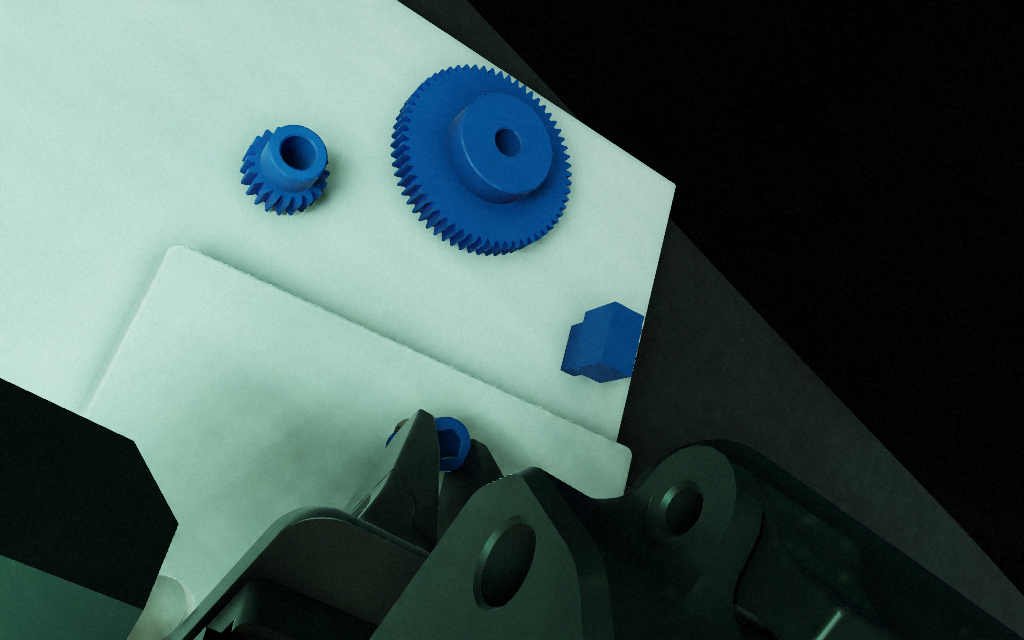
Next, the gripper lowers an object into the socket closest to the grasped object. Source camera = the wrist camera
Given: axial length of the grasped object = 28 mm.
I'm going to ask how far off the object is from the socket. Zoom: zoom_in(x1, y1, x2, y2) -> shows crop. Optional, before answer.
zoom_in(320, 380, 470, 530)
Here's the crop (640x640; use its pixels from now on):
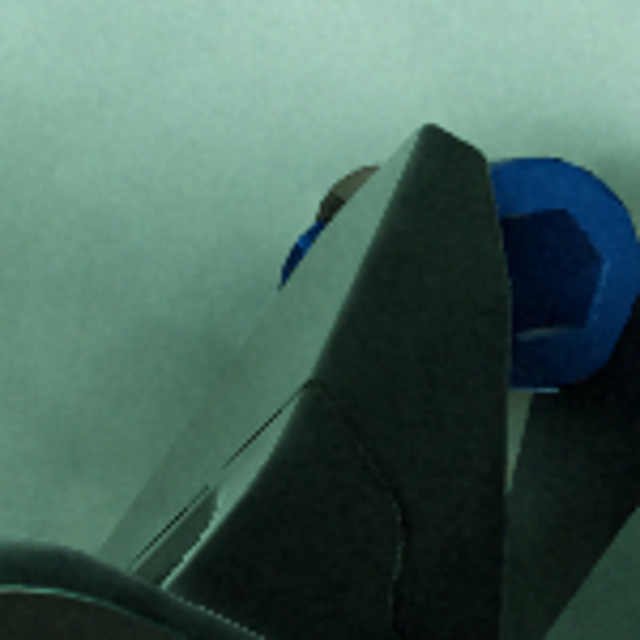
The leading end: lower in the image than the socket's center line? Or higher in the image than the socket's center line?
lower
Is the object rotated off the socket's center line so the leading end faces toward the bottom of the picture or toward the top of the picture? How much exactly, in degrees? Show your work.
Leading end at (338, 282)
20 mm back along its center line: (478, 276)
If it were straight, that would be at (471, 265)
The difference has a component of 11.8 px toward the bottom of the picture
At about 17.84 px/mm, that's 11.8 / 17.84 = 0.7 mm
Its rear end leans asin(0.7 / 20) = 2° that way, so its leading end points toward the top of the picture
Answer: 2 deg up
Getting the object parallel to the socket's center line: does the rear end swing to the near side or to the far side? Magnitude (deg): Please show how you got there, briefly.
Leading end at (338, 282)
20 mm back along its center line: (478, 276)
If it were straight, that would be at (471, 265)
The difference has a component of 5.7 px to the far side
At about 16.21 px/mm, that's 5.7 / 16.21 = 0.4 mm
Its rear end leans asin(0.4 / 20) = 1° that way, so its leading end points to the near side
Answer: 1 deg to the near side
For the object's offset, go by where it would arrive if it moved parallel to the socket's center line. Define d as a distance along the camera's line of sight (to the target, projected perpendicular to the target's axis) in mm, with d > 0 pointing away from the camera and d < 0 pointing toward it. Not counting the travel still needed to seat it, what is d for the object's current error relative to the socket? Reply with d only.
-5.4
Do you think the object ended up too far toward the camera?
Yes
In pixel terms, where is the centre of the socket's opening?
(382, 236)
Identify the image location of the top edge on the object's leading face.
(331, 216)
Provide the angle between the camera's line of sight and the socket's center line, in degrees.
23
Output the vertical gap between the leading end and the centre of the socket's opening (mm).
5.1
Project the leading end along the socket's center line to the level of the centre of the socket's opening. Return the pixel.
(307, 286)
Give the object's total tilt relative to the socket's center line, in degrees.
2
